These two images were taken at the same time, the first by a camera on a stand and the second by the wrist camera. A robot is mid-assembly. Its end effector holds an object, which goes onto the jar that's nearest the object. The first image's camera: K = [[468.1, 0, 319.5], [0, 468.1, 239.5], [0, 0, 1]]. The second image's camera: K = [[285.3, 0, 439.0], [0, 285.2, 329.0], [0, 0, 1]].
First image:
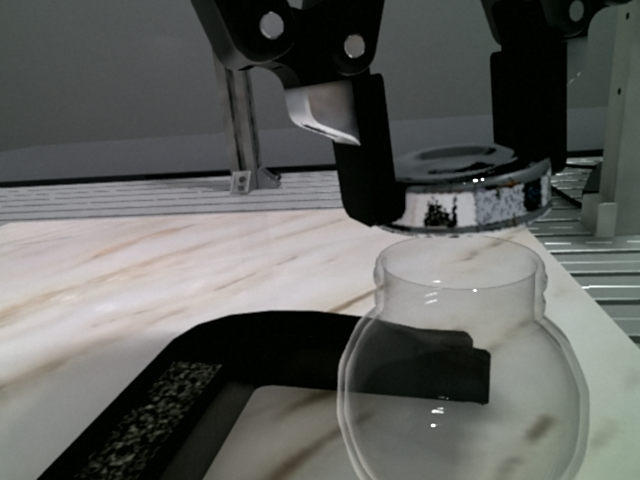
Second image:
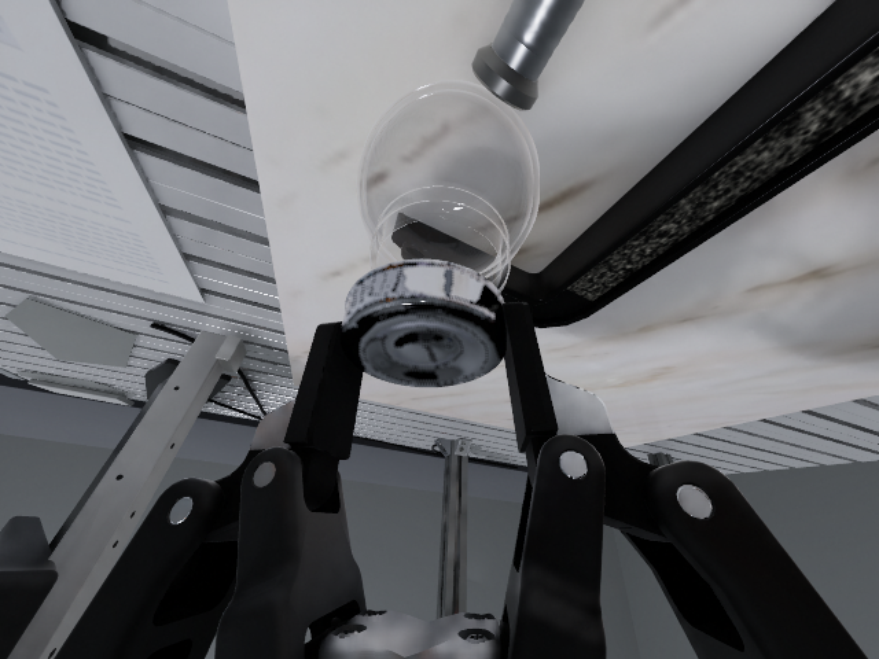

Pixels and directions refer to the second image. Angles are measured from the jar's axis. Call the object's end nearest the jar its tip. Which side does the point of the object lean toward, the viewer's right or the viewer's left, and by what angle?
The viewer's left, 4°
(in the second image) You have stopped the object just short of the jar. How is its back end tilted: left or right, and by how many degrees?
Right, 4°
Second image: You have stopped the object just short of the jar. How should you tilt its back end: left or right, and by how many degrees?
Left, 4°
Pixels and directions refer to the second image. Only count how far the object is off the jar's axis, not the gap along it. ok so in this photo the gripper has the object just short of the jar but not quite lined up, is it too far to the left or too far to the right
too far to the left
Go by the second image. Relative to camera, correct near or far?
Near
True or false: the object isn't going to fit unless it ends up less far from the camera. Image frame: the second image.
True
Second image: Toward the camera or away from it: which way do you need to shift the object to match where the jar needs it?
Toward
